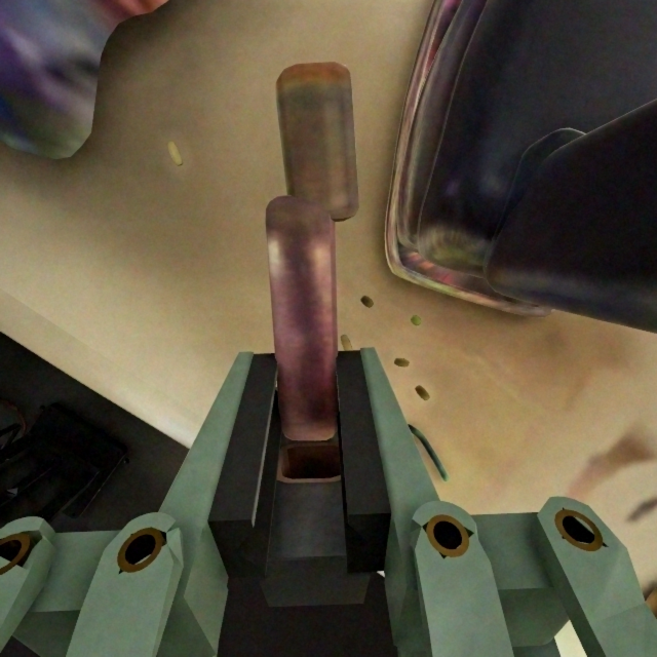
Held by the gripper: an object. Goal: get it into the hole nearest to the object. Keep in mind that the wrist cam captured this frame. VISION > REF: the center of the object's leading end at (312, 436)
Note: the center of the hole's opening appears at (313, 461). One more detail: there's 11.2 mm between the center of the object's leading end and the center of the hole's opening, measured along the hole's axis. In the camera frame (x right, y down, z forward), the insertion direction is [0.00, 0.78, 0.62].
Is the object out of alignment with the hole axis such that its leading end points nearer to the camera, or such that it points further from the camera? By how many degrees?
Nearer, 23°
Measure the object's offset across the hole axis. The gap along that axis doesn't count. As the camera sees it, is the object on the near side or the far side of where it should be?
the far side
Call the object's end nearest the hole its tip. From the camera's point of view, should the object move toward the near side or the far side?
Toward the near side.
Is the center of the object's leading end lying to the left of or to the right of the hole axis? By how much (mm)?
0 mm
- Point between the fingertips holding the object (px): (308, 383)
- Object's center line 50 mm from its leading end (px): (303, 279)
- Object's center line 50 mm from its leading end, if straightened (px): (306, 308)
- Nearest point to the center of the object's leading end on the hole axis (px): (312, 442)
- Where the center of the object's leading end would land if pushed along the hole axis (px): (313, 455)
